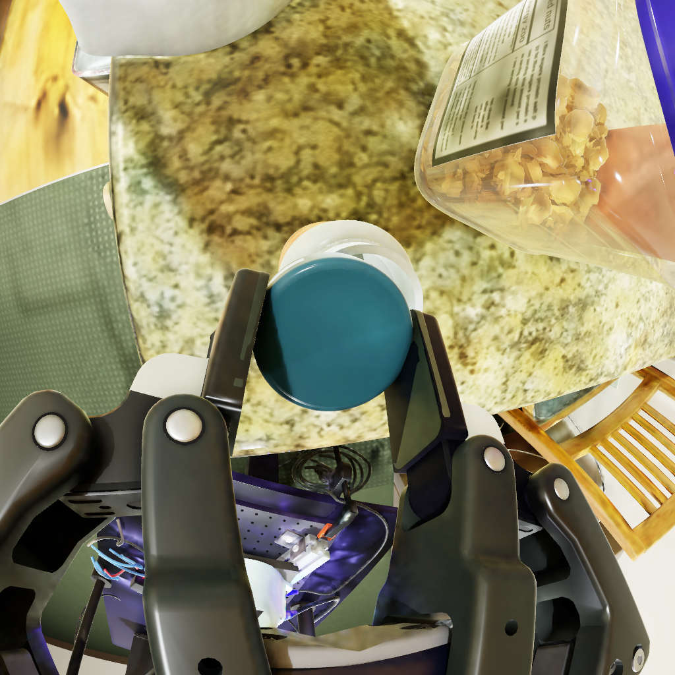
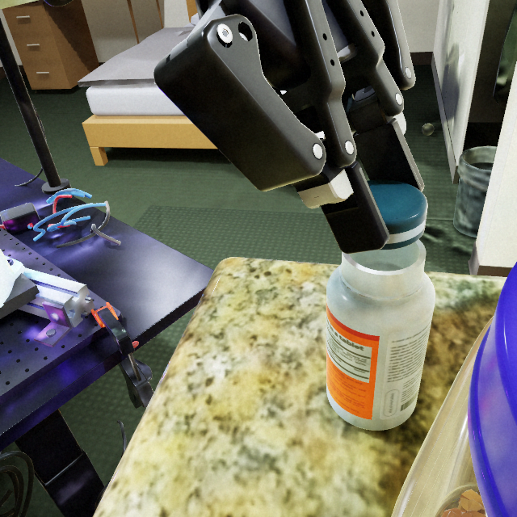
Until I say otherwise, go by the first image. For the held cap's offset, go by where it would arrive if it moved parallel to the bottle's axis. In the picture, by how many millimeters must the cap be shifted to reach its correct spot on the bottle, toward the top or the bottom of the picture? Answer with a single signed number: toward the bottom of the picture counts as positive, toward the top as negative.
-2.9 mm

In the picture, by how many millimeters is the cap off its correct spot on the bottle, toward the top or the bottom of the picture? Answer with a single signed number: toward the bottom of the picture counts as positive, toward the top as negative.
+2.9 mm

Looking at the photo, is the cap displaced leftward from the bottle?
Yes
